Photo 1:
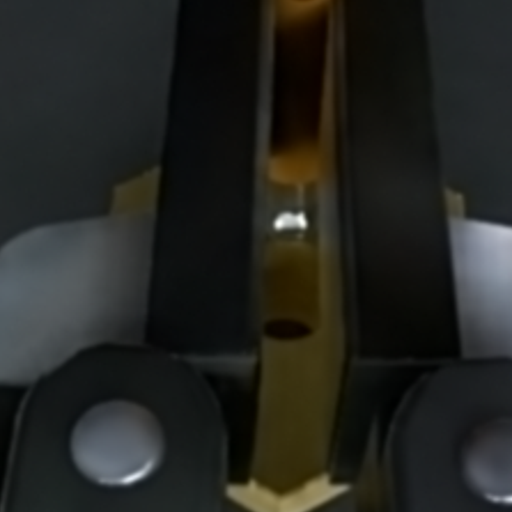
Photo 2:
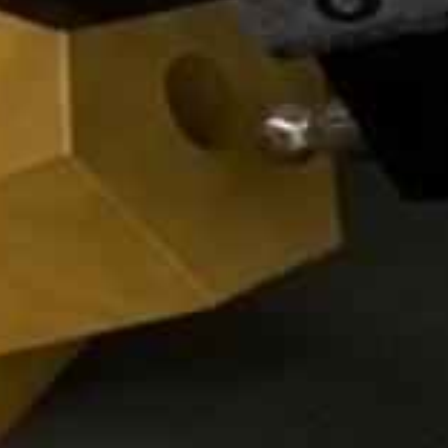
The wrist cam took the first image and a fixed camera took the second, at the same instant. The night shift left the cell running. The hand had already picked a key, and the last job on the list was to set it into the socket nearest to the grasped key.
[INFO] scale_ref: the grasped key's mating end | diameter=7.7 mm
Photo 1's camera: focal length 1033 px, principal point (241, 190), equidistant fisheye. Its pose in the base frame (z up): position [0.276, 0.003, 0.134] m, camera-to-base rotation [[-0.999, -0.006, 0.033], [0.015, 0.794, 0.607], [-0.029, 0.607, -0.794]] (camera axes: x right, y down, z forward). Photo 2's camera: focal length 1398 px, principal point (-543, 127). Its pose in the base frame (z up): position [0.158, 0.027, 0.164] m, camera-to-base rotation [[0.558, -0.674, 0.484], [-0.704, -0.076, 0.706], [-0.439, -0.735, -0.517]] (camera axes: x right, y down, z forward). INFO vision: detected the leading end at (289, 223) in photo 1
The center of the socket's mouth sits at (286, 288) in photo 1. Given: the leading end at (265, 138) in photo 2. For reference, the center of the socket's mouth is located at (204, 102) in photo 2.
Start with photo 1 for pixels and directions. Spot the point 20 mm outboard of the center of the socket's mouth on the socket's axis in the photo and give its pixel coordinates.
(289, 219)

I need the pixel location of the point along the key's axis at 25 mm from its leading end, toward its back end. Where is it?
(296, 52)

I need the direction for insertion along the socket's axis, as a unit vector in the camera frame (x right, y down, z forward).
[0.03, 0.39, 0.92]

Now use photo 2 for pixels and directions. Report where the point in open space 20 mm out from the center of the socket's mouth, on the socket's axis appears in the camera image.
(389, 34)

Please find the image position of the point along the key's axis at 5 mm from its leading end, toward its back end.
(316, 132)

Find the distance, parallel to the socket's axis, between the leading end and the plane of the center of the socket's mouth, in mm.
2.5 mm

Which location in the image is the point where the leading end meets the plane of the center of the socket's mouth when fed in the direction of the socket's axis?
(243, 145)

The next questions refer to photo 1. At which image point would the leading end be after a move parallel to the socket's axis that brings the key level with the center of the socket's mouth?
(289, 232)

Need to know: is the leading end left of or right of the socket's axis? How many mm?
right, 0.1 mm

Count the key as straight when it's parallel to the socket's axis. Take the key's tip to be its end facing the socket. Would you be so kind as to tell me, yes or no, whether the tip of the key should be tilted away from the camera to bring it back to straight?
Yes

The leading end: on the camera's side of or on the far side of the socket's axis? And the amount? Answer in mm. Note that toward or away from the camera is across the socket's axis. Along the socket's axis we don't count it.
far side, 6.2 mm

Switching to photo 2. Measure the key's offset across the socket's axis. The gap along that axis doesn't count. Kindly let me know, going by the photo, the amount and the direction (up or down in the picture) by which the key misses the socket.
Down, 5.5 mm

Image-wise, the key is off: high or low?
Low
